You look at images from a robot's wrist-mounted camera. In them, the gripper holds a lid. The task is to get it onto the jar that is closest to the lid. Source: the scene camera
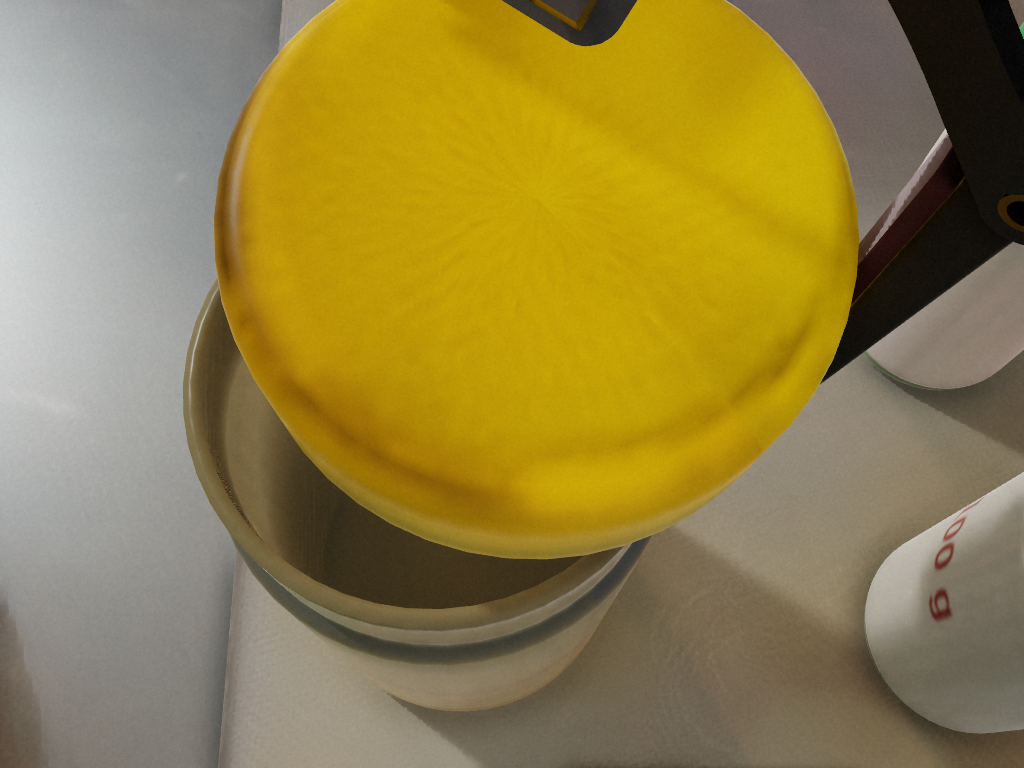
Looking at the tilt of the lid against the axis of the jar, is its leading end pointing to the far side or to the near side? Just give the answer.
far side

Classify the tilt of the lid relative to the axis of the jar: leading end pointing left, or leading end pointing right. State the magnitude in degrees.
left, 1°

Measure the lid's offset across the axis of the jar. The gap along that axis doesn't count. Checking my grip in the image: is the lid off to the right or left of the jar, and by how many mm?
Right, 16.4 mm

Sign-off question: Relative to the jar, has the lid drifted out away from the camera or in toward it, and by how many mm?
Out away from the camera, 10.8 mm

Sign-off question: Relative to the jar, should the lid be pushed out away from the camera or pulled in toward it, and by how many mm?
In toward the camera, 10.8 mm
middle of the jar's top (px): x=436, y=373
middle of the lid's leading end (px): x=530, y=277
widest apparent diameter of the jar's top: 503 px
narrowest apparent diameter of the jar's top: 468 px
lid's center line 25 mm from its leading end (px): x=538, y=208
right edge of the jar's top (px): x=687, y=365
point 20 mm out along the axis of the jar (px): x=429, y=327
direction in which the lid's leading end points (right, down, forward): [-0.03, 0.30, 0.95]
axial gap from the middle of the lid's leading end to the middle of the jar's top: 14.1 mm
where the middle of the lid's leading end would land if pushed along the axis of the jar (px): x=528, y=312
